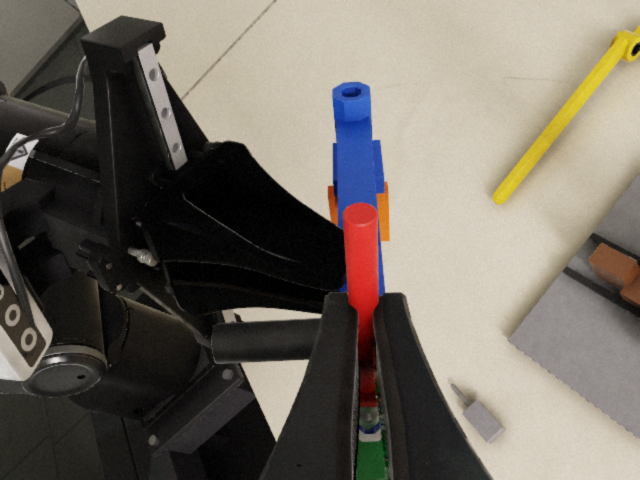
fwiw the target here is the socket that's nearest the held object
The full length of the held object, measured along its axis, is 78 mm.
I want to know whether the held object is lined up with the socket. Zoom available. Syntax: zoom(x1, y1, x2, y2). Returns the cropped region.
zoom(320, 350, 440, 470)
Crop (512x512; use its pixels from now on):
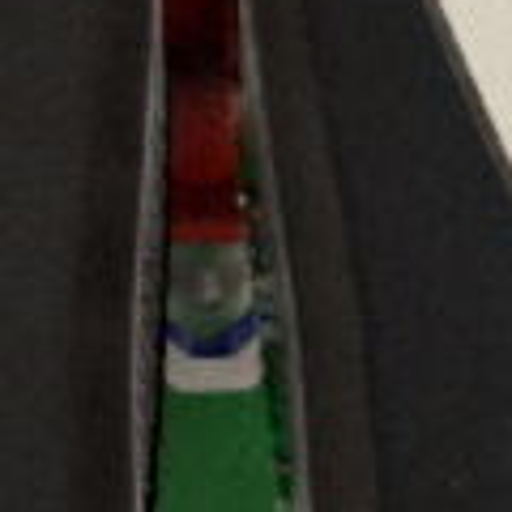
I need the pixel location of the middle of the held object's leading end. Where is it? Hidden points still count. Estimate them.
(204, 315)
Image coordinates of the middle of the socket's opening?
(210, 311)
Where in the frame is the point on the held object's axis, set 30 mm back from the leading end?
(195, 51)
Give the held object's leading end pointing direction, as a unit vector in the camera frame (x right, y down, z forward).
[0.07, 0.71, 0.70]
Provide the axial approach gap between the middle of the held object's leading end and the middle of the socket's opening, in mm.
3.0 mm
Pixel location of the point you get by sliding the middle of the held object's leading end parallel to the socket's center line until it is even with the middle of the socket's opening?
(206, 338)
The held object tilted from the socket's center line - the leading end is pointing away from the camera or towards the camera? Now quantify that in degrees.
0°
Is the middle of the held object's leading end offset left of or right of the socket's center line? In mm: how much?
left, 0.4 mm
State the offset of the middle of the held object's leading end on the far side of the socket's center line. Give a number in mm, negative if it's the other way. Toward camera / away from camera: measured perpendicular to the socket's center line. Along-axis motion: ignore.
-1.8
